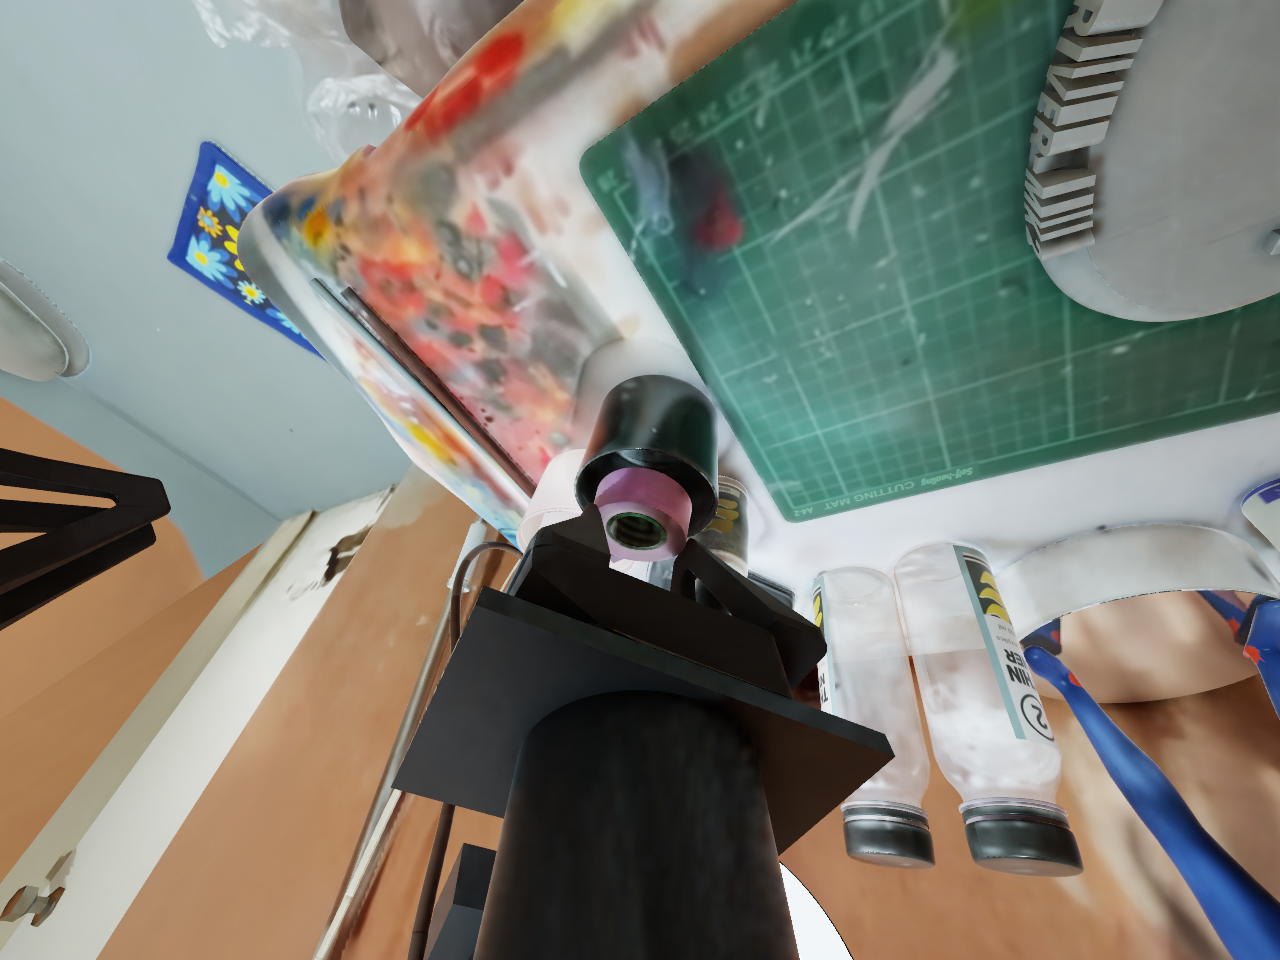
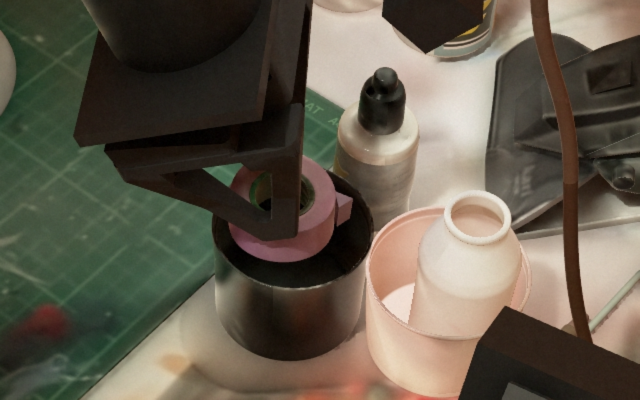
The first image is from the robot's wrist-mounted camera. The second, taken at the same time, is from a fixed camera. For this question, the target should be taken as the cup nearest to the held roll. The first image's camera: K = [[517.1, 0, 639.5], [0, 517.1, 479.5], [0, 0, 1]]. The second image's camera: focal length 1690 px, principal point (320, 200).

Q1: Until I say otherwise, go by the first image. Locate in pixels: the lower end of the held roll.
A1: (643, 500)
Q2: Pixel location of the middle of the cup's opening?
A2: (644, 500)
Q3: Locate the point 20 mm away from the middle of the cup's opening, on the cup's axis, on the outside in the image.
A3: (638, 536)
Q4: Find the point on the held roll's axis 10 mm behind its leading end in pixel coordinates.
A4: (639, 518)
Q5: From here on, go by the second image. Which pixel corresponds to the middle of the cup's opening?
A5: (293, 224)
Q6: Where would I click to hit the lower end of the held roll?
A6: (281, 220)
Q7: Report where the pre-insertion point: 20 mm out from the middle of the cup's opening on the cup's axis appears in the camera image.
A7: (294, 192)
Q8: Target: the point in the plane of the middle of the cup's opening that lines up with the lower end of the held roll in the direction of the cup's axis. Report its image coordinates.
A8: (280, 227)
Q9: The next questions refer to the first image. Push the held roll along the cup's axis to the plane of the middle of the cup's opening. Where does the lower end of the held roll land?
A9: (645, 492)
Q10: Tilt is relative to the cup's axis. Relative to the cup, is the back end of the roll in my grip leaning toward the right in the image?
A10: No
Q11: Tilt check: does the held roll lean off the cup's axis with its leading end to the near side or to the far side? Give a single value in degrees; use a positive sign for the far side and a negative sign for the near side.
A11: -0.8
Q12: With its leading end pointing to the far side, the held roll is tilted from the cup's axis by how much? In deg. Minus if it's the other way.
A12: -0.8
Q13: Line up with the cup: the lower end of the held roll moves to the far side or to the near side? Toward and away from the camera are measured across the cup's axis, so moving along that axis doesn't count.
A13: far side
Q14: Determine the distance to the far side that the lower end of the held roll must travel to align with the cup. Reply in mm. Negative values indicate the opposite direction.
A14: +5.2
